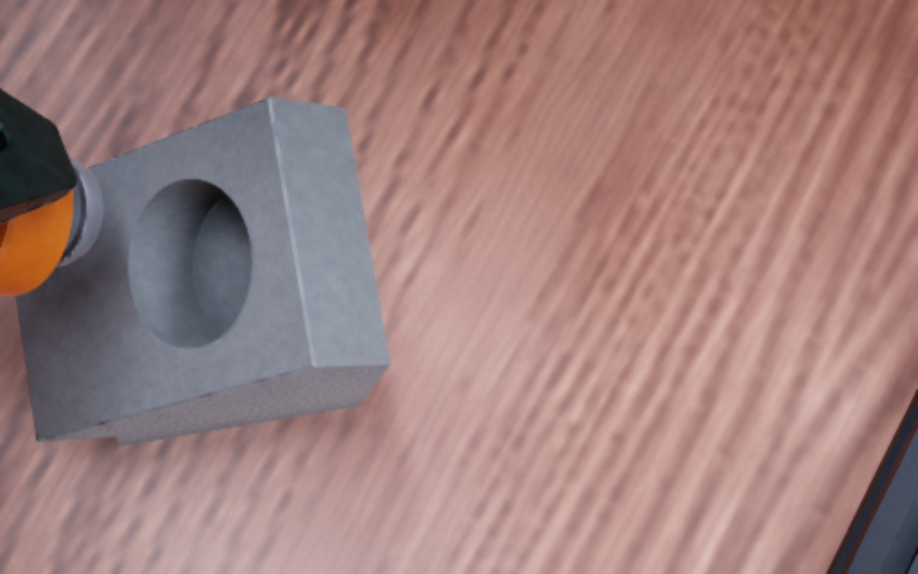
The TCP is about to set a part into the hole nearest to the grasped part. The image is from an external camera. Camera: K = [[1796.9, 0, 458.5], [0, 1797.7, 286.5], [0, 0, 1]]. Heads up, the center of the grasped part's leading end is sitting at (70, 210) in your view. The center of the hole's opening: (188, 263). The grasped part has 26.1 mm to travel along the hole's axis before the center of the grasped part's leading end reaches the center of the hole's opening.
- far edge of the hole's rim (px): (128, 260)
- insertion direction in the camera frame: [0.58, 0.01, 0.82]
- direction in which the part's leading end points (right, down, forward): [0.59, 0.02, 0.81]
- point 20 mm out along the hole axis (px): (113, 261)
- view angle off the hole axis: 44 deg
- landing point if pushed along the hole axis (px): (170, 217)
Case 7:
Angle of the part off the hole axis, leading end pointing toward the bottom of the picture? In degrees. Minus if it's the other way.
0
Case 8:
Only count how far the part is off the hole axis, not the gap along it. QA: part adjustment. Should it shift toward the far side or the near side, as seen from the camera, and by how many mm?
Near side, 5.4 mm
